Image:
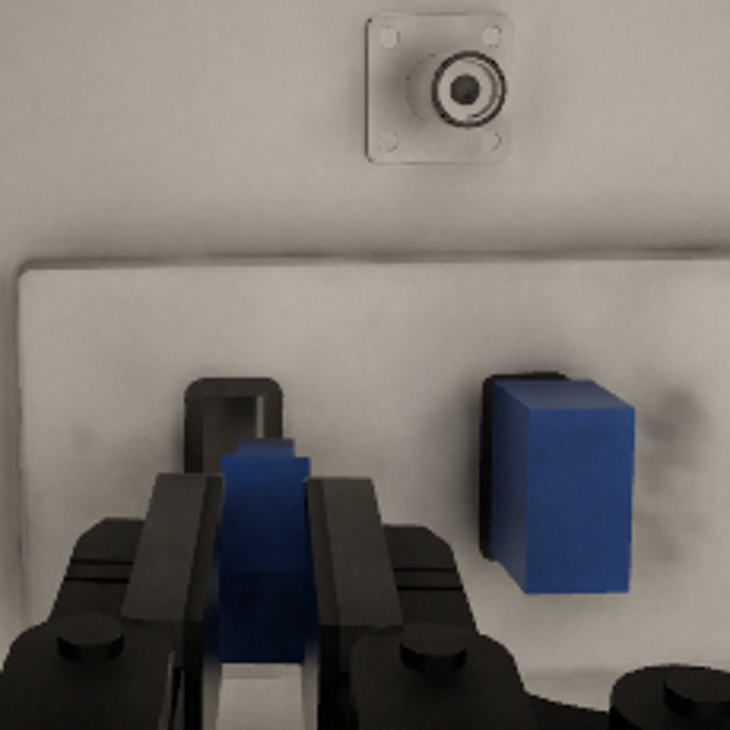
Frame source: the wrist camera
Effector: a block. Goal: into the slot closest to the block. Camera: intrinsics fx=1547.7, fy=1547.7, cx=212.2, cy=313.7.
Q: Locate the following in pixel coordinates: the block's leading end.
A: (264, 513)

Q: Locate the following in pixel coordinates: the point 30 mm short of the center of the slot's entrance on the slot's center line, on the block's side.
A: (257, 552)

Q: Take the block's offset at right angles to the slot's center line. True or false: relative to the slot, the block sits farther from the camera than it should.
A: True

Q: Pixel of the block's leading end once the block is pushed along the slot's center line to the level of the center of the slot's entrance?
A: (256, 490)

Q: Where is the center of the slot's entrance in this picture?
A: (234, 475)

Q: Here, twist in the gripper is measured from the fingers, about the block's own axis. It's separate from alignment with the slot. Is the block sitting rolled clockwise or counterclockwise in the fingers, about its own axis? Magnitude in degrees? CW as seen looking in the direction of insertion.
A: 0 deg

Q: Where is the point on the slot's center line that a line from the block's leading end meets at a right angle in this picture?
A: (240, 497)

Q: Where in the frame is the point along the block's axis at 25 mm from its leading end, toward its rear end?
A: (262, 610)

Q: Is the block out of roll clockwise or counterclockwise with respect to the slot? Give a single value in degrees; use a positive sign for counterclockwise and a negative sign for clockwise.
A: -1

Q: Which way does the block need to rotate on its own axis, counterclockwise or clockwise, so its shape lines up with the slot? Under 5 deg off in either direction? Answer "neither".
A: neither

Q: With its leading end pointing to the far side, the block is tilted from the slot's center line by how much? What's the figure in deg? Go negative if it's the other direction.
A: -4

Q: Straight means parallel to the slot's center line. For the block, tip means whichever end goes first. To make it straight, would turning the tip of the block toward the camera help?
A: No

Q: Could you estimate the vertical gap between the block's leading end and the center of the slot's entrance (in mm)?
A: 10 mm
